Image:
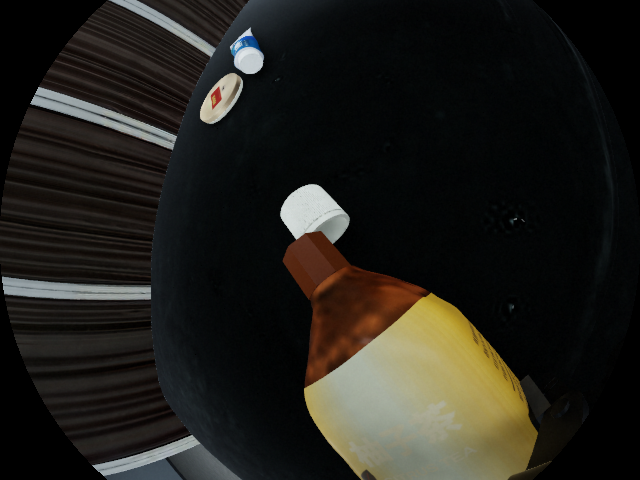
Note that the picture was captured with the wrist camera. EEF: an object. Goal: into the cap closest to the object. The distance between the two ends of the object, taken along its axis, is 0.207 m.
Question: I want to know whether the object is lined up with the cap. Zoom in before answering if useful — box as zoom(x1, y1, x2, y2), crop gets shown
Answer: zoom(200, 180, 420, 400)
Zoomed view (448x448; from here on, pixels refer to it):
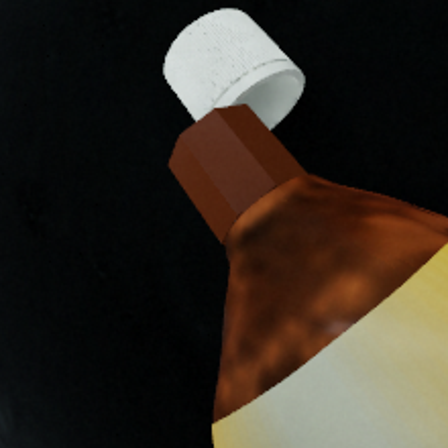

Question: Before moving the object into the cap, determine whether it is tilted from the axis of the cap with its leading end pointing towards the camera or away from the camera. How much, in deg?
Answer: 6° away

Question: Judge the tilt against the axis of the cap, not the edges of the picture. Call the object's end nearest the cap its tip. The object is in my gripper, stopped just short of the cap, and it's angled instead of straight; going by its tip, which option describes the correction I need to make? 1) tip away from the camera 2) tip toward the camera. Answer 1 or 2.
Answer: 2

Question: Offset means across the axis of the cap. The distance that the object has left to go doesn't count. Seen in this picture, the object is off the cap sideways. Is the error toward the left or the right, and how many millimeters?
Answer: Toward the left, 13.2 mm

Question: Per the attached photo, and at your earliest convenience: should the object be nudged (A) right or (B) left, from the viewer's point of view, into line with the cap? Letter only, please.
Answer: A

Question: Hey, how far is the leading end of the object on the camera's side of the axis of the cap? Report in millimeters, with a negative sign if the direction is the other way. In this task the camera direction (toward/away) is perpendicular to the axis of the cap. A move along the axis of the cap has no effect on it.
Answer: 12.3

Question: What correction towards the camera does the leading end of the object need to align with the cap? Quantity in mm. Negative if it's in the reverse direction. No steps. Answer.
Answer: -12.3

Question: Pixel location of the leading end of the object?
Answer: (213, 142)

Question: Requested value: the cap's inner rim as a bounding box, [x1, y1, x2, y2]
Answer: [219, 75, 298, 145]

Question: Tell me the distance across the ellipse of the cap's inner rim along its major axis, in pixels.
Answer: 97

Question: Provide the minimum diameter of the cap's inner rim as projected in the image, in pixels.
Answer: 40

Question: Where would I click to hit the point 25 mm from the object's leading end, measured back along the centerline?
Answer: (279, 226)

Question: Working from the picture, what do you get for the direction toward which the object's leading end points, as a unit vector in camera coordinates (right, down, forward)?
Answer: [-0.56, -0.66, 0.50]

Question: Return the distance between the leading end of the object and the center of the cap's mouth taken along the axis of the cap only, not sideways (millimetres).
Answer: 4.2

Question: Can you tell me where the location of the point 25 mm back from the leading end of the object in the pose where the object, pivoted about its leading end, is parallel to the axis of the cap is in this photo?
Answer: (280, 230)

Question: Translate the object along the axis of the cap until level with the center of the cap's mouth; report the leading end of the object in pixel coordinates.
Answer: (203, 128)
